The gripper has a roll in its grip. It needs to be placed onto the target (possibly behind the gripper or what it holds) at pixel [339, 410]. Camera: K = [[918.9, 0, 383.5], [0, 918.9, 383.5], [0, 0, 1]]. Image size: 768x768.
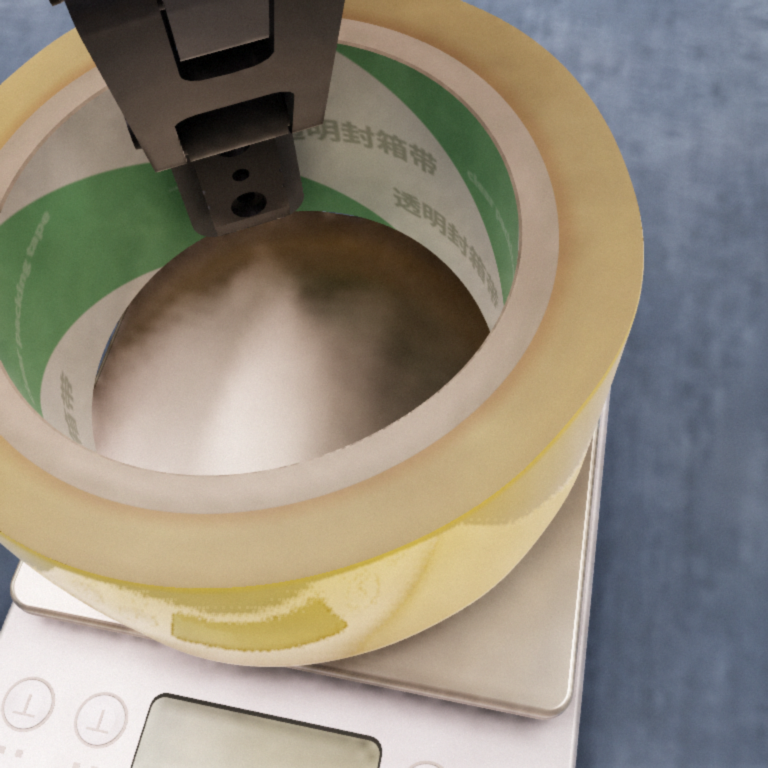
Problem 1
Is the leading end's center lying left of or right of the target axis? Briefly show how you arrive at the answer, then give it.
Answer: Leading end at [300, 376], target at [339, 410]
Gap along the axis ≈ 8.6 mm
Pushed straight on, it lands at [305, 398]
Its miss has a component of 31.8 px left
Scale that way ≈ 5.07 px/mm
Offset = 31.8 / 5.07 = 6.3 mm
=> left
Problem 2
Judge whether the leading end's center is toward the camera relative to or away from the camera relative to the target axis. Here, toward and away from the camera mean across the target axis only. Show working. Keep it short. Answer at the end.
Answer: Leading end at [300, 376], target at [339, 410]
Gap along the axis ≈ 8.6 mm
Pushed straight on, it lands at [305, 398]
Its miss has a component of 17.5 px away from the camera
Scale that way ≈ 4.42 px/mm
Offset = 17.5 / 4.42 = 4.0 mm
=> away
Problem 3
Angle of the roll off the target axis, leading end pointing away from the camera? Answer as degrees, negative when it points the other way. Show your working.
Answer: Leading end at [300, 376]
30 mm back along its center line: [275, 288]
If it were straight, that would be at [283, 282]
The difference has a component of 4.3 px toward the camera
At about 4.99 px/mm, that's 4.3 / 4.99 = 0.9 mm
Its back end leans asin(0.9 / 30) = 2° that way, so its leading end points away from the camera
=> 2
